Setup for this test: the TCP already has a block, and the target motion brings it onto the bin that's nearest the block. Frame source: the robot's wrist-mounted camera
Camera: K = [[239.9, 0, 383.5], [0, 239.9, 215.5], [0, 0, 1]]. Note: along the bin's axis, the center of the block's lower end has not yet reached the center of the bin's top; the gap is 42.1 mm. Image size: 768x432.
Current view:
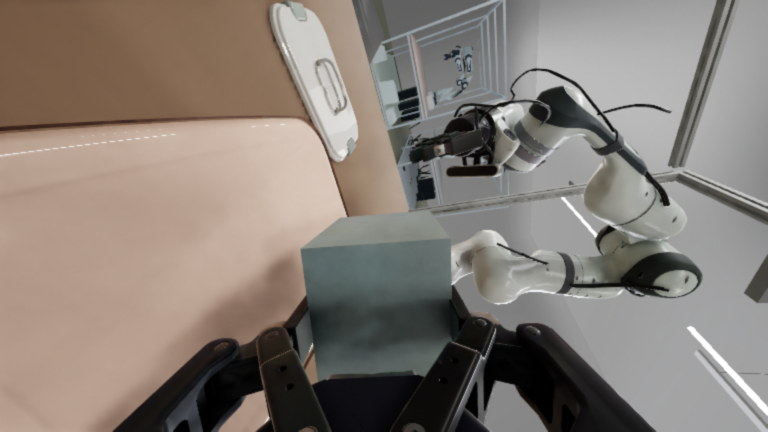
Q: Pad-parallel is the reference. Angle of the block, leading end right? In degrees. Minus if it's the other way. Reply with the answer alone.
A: -89
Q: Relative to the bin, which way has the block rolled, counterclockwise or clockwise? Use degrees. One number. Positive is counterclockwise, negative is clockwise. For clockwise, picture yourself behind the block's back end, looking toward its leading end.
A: -12
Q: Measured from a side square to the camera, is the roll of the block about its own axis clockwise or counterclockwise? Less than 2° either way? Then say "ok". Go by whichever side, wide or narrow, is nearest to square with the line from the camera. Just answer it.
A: counterclockwise
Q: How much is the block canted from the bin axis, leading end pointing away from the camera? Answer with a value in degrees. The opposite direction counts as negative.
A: -15
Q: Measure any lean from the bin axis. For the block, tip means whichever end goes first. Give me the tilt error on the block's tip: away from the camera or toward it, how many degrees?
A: Toward the camera, 15°
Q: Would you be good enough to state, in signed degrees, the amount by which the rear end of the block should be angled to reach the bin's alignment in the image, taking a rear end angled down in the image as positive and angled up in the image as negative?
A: -2°
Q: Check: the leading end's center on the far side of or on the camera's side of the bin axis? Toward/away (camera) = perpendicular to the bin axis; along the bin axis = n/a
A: far side
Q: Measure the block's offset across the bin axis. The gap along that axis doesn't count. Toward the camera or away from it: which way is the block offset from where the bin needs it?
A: Away
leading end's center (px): [331, 288]
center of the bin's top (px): [274, 251]
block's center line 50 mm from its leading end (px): [399, 284]
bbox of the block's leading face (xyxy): [299, 217, 348, 395]
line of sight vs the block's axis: 74°
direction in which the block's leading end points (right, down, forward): [-1.00, 0.07, 0.05]
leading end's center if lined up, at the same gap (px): [321, 245]
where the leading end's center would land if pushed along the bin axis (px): [283, 290]
